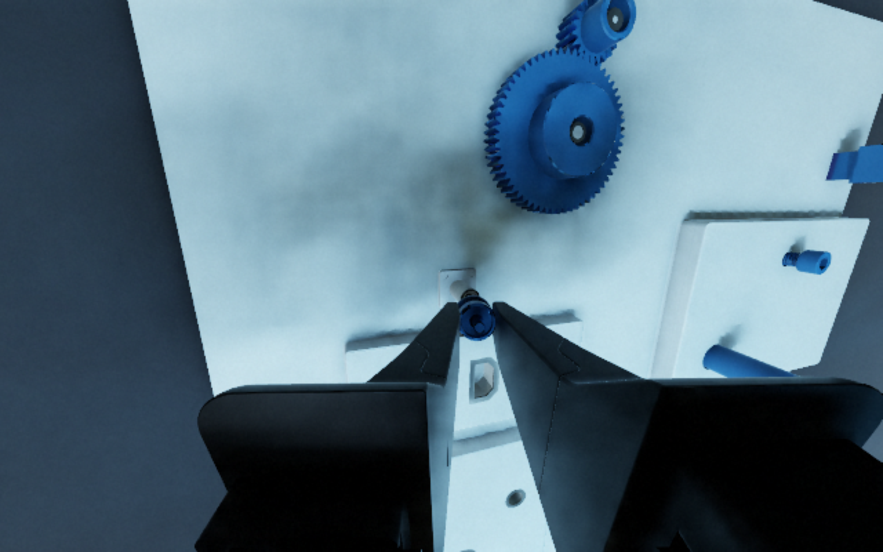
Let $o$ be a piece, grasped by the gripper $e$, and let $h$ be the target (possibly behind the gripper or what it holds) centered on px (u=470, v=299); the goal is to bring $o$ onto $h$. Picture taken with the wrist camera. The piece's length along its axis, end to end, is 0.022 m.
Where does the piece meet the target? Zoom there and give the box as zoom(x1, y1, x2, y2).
zoom(430, 240, 570, 380)
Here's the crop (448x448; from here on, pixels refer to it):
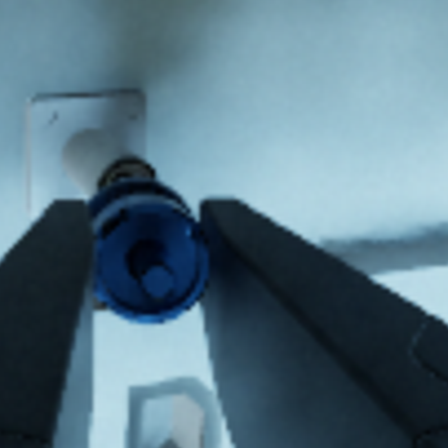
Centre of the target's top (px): (129, 190)
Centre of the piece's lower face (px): (135, 234)
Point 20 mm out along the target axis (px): (199, 248)
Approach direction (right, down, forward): [-0.28, -0.24, 0.93]
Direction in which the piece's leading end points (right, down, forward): [0.01, -0.09, 1.00]
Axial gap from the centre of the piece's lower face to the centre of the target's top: 2.8 mm
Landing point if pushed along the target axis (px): (127, 227)

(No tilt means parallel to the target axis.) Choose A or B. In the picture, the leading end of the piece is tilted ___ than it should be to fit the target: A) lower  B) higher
A

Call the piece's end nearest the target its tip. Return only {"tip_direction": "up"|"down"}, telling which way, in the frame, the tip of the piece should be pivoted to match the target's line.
{"tip_direction": "up"}

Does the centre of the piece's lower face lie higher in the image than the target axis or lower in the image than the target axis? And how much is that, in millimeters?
Lower, 4.9 mm

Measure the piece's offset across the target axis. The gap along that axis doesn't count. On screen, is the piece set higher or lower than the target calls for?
lower

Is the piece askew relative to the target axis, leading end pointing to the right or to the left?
Right
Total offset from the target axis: 4.9 mm
